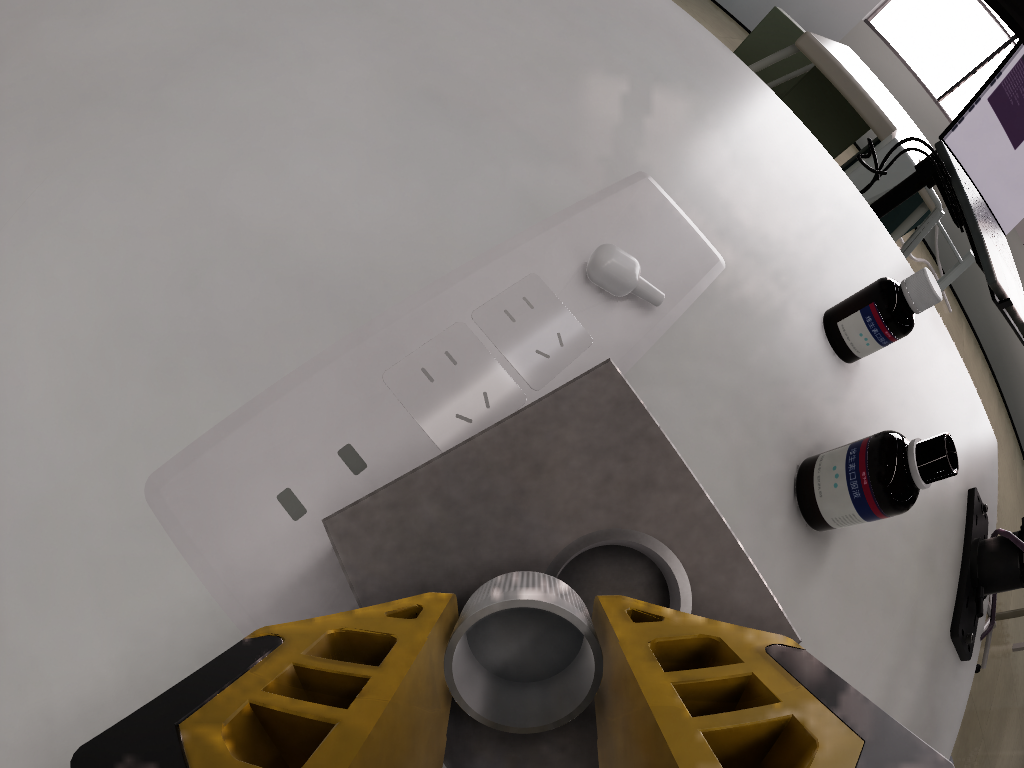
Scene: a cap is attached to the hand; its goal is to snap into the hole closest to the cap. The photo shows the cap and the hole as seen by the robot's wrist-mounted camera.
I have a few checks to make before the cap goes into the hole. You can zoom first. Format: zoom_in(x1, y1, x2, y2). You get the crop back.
zoom_in(290, 208, 850, 768)
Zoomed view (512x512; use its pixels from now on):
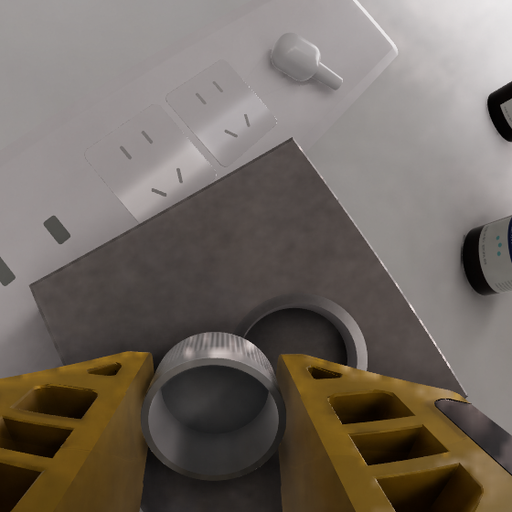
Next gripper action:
Swing the cap's rear end 3° left and 18° toward the top of the picture, pivoting on its leading end. Shift the cap 19 mm right and 5 mm toward the top of the picture. Then guide it straight in.
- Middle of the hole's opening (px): [297, 362]
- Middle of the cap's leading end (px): [215, 385]
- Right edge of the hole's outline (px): [357, 357]
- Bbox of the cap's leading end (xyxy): [155, 330, 274, 436]
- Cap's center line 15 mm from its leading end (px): [213, 413]
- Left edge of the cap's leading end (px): [155, 385]
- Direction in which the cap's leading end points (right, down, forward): [0.04, 0.12, 0.99]
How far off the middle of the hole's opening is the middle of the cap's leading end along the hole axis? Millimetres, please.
Hard to tell when looking along the axis: roughly 2 to 14 mm. A look from the side would help.
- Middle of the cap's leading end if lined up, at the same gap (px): [300, 363]
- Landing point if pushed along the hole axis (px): [217, 383]
